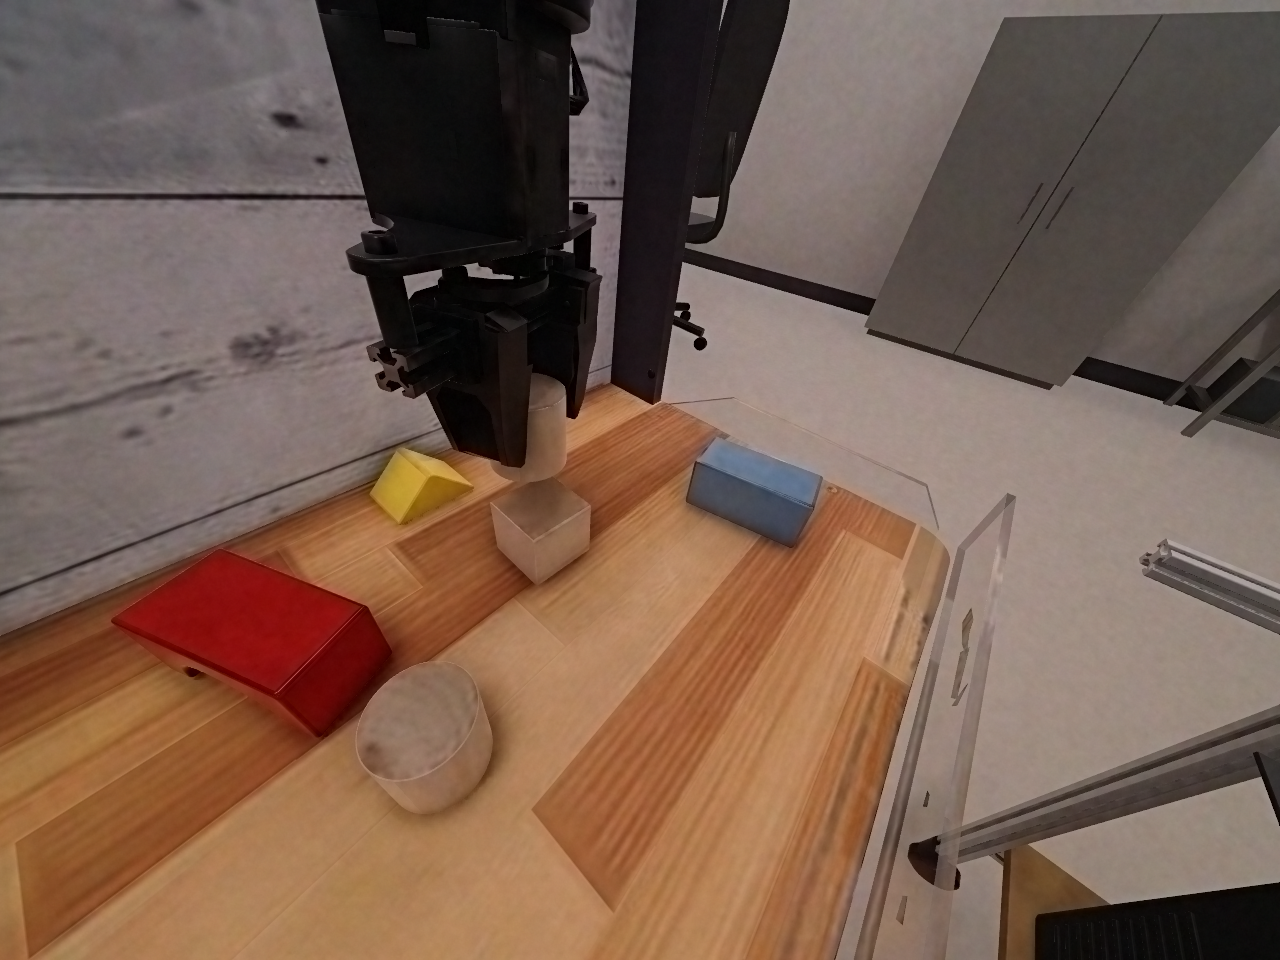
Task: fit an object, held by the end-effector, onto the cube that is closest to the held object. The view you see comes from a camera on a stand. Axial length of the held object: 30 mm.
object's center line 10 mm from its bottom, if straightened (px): (527, 437)
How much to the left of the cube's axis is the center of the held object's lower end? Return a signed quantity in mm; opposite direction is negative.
3.5
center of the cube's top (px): (541, 502)
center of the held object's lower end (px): (529, 459)
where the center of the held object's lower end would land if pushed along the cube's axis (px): (532, 496)
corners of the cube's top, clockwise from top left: (488, 501), (547, 471), (592, 504), (533, 541)
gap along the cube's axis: 19.5 mm
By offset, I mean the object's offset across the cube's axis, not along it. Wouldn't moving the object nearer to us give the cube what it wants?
Yes
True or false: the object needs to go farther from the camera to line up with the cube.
False
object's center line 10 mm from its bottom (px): (527, 437)
